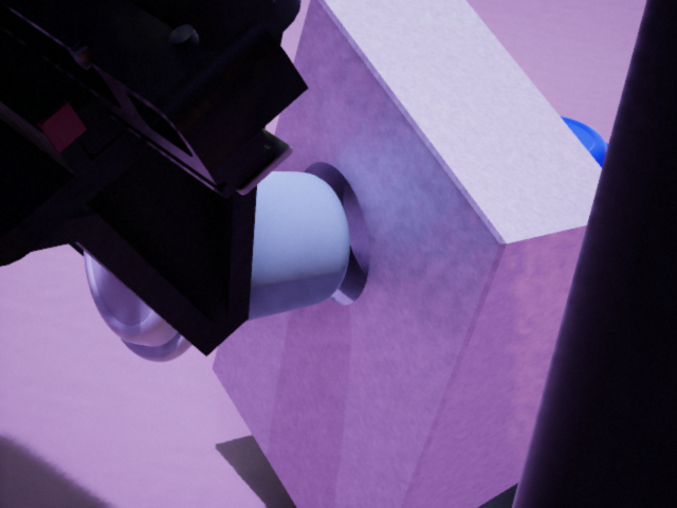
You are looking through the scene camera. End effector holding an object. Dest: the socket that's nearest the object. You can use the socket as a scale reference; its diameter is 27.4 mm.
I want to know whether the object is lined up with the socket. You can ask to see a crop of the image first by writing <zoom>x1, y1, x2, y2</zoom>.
<zoom>200, 120, 450, 370</zoom>
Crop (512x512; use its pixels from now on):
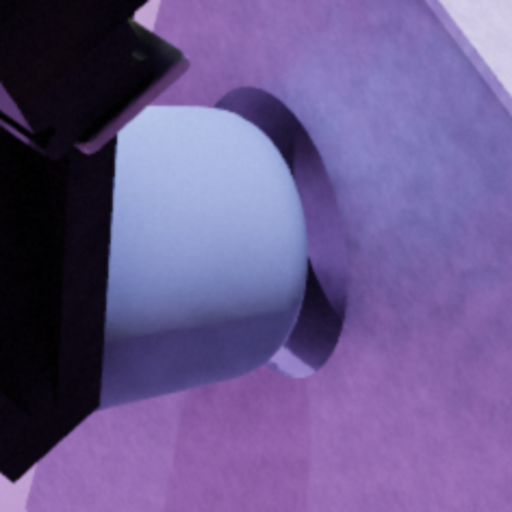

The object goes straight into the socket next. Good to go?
No. Swing the object's back end 5° down in the image and 8° away from the camera, pivoting on its leading end. Then guide it straight in.
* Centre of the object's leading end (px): [235, 241]
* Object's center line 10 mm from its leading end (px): [145, 250]
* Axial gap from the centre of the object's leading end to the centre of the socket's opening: 4 mm
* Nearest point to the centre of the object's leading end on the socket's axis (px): [233, 240]
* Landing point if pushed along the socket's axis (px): [271, 233]
